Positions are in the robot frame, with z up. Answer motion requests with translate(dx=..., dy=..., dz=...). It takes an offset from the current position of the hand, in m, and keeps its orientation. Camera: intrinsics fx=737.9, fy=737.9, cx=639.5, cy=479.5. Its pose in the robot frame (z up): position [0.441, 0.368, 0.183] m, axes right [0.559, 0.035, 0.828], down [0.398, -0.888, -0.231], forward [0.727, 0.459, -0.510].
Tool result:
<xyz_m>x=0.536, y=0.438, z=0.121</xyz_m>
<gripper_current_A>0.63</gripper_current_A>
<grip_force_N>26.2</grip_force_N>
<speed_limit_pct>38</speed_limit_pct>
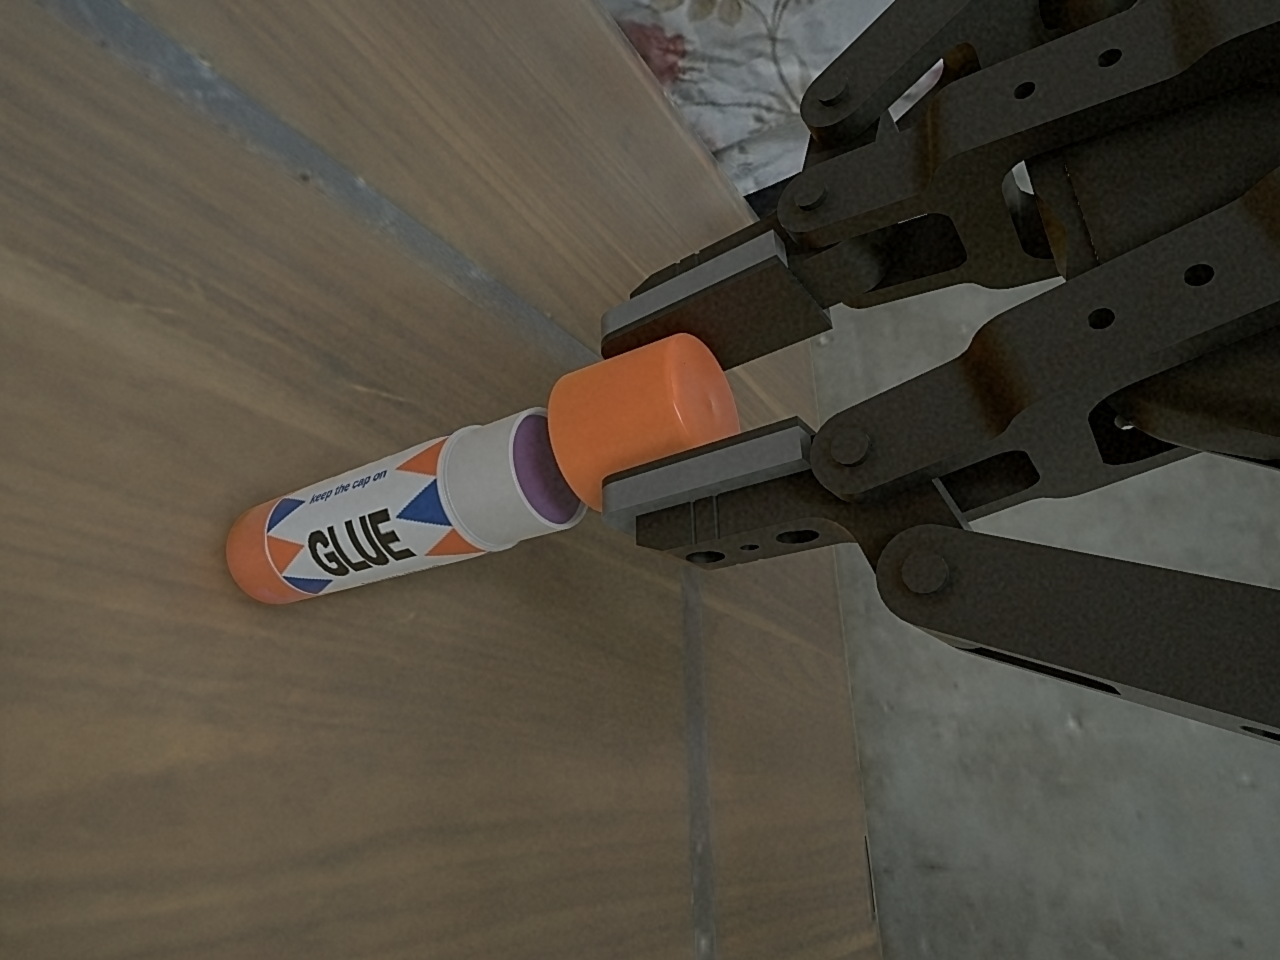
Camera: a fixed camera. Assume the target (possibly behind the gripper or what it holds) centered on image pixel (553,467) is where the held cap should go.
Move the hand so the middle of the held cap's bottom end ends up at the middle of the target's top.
translate(dx=0.002, dy=-0.001, dz=-0.011)

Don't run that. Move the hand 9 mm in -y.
translate(dx=0.000, dy=-0.009, dz=0.000)
